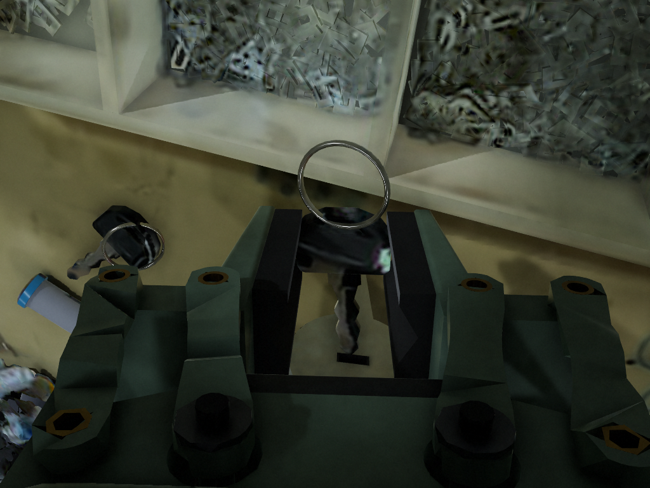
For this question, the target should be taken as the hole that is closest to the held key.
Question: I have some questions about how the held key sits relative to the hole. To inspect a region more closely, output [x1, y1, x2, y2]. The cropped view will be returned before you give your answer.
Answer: [300, 280, 410, 390]
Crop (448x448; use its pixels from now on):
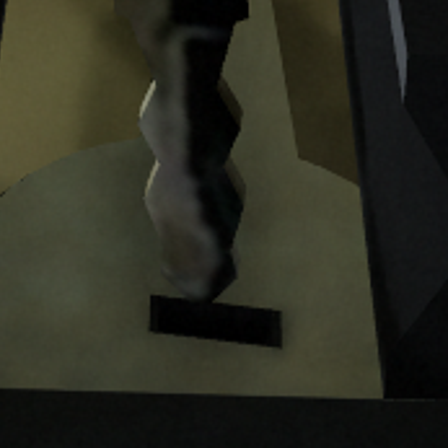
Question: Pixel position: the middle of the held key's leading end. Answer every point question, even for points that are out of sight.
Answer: [201, 292]
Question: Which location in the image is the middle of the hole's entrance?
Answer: [215, 321]
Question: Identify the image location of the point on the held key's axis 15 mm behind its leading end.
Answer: [192, 156]
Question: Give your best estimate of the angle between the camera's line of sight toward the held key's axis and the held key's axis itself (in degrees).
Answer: 42.2°
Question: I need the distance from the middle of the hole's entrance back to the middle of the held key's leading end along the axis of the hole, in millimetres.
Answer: 3.1 mm
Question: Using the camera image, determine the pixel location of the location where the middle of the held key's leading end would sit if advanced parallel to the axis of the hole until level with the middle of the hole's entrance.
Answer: [196, 320]
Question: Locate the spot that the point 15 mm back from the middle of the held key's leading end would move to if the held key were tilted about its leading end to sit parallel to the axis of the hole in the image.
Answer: [230, 153]
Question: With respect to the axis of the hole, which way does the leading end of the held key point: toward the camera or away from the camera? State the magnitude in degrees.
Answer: away, 3.4°
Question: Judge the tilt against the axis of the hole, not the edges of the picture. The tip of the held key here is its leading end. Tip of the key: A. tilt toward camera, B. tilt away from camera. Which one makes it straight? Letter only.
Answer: A
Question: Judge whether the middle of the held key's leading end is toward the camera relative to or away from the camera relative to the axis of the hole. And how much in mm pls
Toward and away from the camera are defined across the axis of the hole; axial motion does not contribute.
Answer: toward, 0.3 mm
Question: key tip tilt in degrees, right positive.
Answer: 10.5
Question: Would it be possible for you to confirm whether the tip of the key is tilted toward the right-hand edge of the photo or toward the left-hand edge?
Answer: It is tilted toward the right-hand edge.
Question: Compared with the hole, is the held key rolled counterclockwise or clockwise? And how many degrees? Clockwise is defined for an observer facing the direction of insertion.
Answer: clockwise, 4.8°
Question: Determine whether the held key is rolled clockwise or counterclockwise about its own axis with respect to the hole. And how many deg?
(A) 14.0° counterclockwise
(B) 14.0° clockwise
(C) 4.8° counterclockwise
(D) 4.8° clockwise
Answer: D
